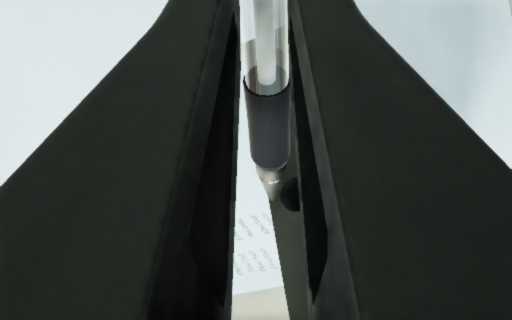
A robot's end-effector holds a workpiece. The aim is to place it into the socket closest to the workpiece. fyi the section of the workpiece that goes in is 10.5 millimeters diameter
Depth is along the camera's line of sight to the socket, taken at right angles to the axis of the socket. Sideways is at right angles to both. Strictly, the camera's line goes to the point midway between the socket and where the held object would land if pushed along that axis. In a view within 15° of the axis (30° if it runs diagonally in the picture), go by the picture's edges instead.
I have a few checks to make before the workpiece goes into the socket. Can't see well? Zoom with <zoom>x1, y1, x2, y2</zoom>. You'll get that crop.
<zoom>150, 100, 360, 310</zoom>
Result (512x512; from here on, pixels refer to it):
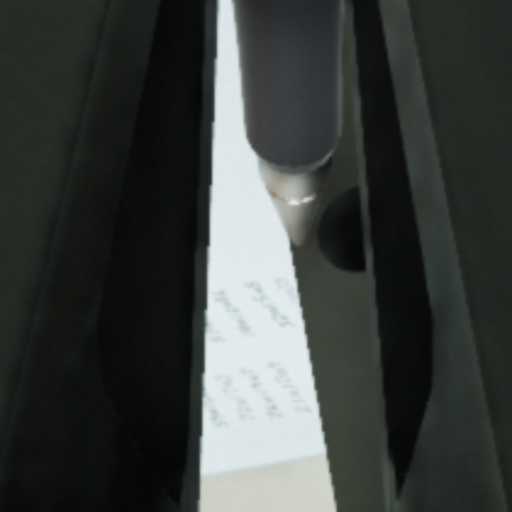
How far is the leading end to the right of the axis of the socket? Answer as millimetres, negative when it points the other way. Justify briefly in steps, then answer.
Leading end at (298, 242), socket at (361, 227)
Gap along the axis ≈ 1.4 mm
Pushed straight in, it lands at (302, 247)
Its miss has a component of 56.5 px left
Scale that way ≈ 8.05 px/mm
Offset = 56.5 / 8.05 = 7.0 mm
Final answer: -7.0
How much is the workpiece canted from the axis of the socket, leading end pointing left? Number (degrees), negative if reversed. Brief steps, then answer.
Leading end at (298, 242)
30 mm back along its center line: (291, 99)
If it were straight, that would be at (190, 132)
The difference has a component of 96.7 px right
At about 9.45 px/mm, that's 96.7 / 9.45 = 10.2 mm
Its back end leans asin(10.2 / 30) = 20° that way, so its leading end points left
Final answer: 20
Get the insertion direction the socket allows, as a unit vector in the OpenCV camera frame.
[0.41, 0.45, 0.80]
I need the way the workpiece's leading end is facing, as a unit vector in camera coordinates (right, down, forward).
[0.05, 0.56, 0.82]
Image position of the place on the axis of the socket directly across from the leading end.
(357, 223)
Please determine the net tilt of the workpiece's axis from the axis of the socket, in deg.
22 degrees
